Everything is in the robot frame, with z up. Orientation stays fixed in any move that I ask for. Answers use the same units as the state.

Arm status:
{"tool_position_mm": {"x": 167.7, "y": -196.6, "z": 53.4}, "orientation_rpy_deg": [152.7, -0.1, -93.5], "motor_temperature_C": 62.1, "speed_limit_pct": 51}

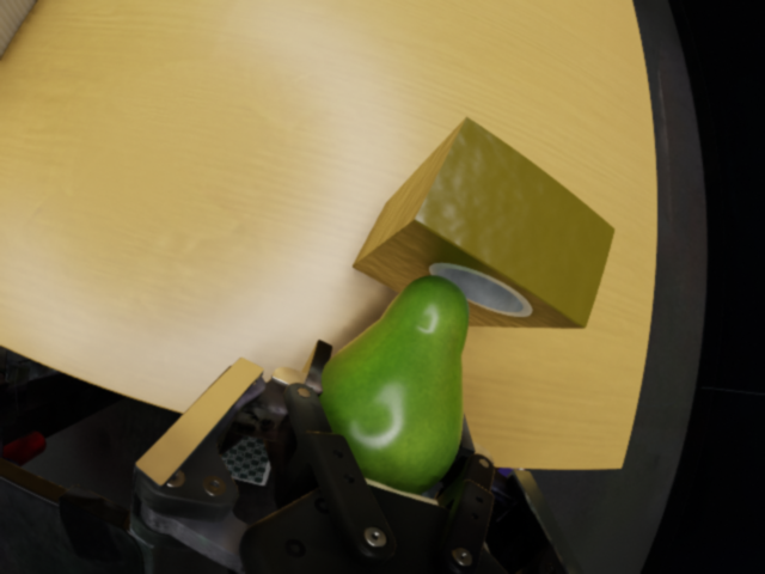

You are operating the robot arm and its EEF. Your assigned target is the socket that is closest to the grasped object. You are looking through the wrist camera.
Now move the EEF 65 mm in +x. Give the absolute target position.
{"x": 232.7, "y": -196.6, "z": 53.4}
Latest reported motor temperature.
62.1 C
